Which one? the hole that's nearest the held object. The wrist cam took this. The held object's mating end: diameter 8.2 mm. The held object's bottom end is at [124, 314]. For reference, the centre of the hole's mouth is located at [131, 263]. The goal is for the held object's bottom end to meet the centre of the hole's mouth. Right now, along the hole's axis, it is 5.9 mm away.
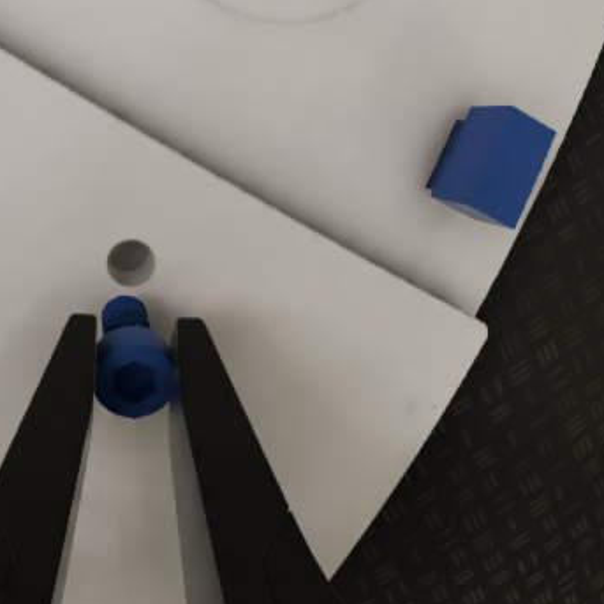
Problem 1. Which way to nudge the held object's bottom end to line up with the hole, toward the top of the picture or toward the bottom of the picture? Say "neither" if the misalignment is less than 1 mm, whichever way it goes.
Up
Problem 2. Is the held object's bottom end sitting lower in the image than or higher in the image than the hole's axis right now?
Lower
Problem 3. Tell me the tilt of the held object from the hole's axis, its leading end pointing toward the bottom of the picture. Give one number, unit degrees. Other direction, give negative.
-8
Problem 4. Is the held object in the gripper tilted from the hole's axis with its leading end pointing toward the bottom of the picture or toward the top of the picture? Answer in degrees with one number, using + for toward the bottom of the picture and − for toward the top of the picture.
-8
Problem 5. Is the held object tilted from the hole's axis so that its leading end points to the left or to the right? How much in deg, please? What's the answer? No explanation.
0°
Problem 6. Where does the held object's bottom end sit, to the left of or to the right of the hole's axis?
Left
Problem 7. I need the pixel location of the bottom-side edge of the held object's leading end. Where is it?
[124, 335]
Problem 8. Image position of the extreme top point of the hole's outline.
[131, 239]
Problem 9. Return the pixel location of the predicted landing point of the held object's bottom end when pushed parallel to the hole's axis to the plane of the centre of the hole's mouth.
[122, 307]
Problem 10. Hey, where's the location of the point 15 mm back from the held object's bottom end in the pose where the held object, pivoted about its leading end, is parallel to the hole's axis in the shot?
[128, 337]
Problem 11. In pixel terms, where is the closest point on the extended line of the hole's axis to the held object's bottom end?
[133, 269]
